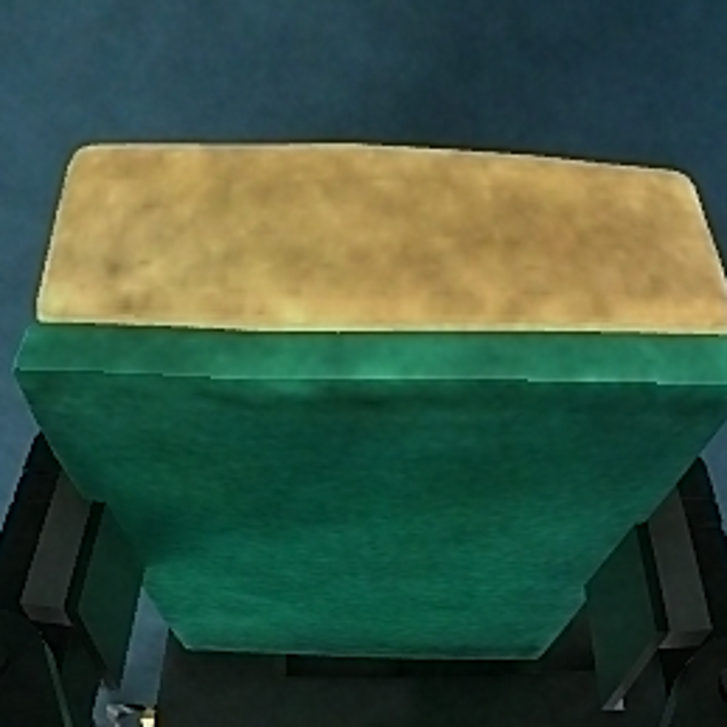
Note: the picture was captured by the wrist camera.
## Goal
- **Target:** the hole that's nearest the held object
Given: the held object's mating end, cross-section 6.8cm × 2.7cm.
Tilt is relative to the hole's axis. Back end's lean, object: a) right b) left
a
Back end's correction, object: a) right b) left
b
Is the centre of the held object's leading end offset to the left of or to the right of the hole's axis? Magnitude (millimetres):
Left, 20 mm
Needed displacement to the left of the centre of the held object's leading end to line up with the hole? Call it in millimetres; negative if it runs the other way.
-20
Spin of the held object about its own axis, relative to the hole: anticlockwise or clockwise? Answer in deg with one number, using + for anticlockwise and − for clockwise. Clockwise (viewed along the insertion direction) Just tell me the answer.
-1
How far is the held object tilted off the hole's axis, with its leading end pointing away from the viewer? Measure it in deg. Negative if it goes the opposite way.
+16
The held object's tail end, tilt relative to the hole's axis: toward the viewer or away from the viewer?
Toward
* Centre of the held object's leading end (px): (362, 594)
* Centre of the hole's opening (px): (461, 607)
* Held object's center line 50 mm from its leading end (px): (367, 488)
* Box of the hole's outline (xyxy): [273, 538, 651, 677]
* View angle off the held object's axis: 17°
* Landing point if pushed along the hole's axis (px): (362, 608)
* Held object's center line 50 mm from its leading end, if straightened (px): (360, 409)
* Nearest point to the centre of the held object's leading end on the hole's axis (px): (463, 593)
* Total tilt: 16°
